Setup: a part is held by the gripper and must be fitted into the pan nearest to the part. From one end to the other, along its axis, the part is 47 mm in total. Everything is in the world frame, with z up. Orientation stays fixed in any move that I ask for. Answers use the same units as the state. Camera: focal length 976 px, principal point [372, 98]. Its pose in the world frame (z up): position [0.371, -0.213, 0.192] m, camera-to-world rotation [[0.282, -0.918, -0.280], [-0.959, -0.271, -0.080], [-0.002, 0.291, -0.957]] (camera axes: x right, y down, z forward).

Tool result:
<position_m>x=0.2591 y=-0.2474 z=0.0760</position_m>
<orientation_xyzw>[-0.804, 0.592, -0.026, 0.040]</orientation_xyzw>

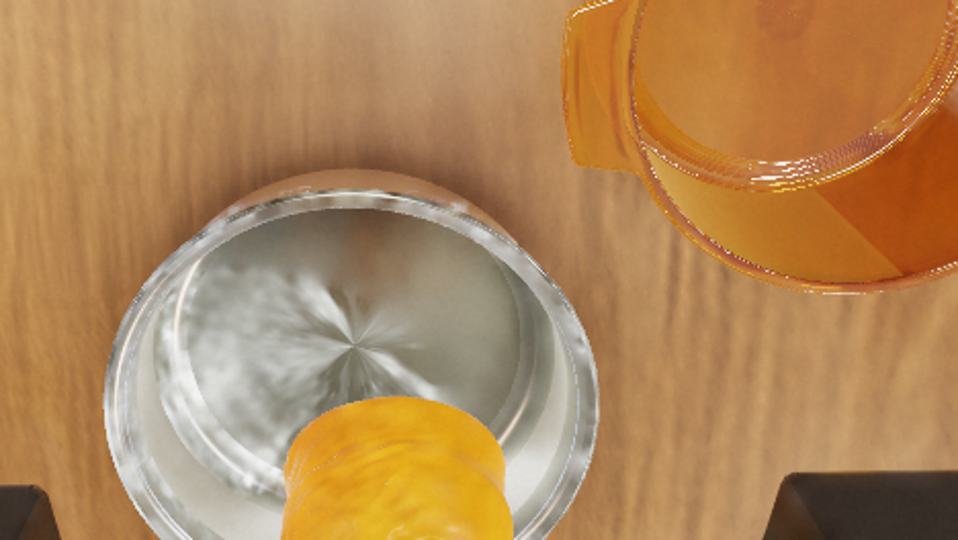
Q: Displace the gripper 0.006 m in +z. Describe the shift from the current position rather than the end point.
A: x=0.0000 y=0.0000 z=0.0060
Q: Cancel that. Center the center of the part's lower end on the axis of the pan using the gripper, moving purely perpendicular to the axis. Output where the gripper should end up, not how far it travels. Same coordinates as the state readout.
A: x=0.2514 y=-0.2414 z=0.0760
